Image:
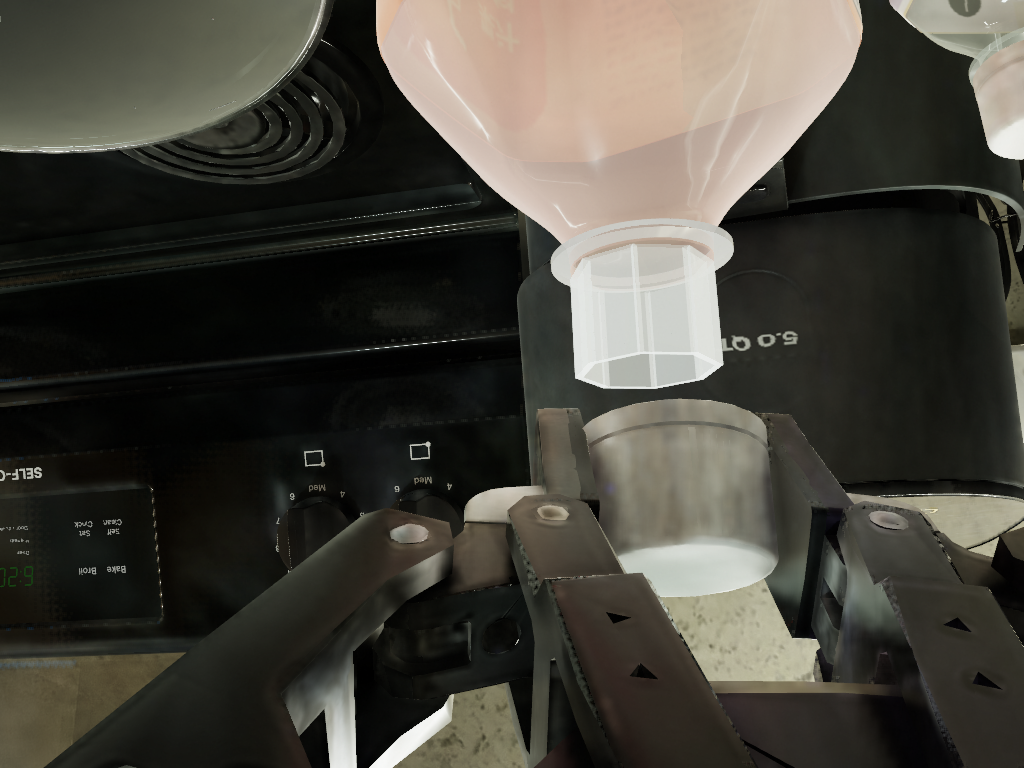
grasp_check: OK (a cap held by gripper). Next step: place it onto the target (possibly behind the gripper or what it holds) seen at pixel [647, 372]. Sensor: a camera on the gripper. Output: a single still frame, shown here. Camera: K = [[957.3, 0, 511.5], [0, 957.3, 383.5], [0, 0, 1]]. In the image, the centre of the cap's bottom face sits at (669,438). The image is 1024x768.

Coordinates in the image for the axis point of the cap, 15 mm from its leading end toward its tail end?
(676,522)
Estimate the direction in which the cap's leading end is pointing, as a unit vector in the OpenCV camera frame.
[0.00, -0.88, 0.48]
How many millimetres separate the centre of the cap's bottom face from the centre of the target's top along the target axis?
14.1 mm
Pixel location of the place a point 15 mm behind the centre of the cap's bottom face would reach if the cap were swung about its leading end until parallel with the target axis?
(676,527)
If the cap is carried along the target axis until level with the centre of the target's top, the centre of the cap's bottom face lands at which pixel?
(662,358)
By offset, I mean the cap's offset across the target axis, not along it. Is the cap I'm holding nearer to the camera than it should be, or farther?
It's nearer than it should be.
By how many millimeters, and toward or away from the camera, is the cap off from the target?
8.2 mm toward the camera.
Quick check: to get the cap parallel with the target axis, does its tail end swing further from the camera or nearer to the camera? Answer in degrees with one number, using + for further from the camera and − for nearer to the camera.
+13
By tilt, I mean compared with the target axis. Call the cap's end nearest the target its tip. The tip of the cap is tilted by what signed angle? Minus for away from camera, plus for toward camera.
-13°
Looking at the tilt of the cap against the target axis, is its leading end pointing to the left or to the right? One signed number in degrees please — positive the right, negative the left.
0
